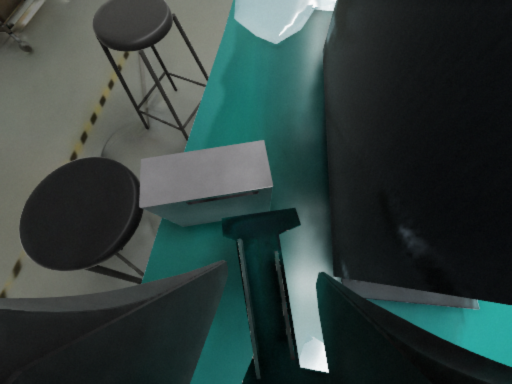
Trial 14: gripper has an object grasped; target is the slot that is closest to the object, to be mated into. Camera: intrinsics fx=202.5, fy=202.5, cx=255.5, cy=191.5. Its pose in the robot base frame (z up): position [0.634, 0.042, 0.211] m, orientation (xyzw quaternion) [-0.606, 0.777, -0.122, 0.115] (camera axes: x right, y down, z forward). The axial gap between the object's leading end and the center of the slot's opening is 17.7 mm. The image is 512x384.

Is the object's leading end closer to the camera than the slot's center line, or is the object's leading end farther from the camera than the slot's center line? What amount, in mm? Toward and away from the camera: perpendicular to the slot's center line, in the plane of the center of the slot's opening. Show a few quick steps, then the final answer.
Leading end at (258, 212), slot at (223, 197)
Gap along the axis ≈ 17.7 mm
Pushed straight in, it lands at (253, 186)
Its miss has a component of 6.9 px closer to the camera
Scale that way ≈ 0.49 px/mm
Offset = 6.9 / 0.49 = 14.1 mm
Final answer: closer, 14.1 mm

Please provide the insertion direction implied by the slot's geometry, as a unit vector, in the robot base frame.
[1.00, -0.08, 0.00]

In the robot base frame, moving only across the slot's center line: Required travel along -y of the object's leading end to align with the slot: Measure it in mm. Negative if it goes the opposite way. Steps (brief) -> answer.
Move right ≈ -22.2 mm, along [-0.08, -0.99, -0.07]
Move farther from the camera ≈ 14.1 mm, along [0.01, 0.07, -1.00]
y: -22.2 × -0.99 + 14.1 × 0.07 = 23.0 mm
Final answer: -23.0

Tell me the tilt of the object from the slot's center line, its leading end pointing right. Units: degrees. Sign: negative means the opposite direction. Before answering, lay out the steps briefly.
Leading end at (258, 212)
50 mm back along its center line: (272, 300)
If it were straight, that would be at (272, 299)
The difference has a component of 1.1 px left
At about 1.83 px/mm, that's 1.1 / 1.83 = 0.6 mm
Its back end leans asin(0.6 / 50) = 1° that way, so its leading end points right
Final answer: 1

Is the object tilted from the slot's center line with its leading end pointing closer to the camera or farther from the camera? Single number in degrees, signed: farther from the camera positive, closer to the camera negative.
6

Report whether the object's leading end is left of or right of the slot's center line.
right

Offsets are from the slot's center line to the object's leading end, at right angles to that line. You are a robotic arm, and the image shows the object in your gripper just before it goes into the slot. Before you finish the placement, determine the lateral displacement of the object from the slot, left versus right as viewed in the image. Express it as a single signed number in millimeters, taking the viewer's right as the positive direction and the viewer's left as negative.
+22.2 mm

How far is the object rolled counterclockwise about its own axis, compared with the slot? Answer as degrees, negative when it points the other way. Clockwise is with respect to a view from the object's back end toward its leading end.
2

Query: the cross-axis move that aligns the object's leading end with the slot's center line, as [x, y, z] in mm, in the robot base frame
[1.9, 23.1, -12.5]
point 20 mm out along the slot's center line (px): (226, 225)
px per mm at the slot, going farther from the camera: 0.5
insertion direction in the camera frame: [-0.16, -0.93, 0.33]
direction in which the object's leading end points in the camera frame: [-0.15, -0.89, 0.43]
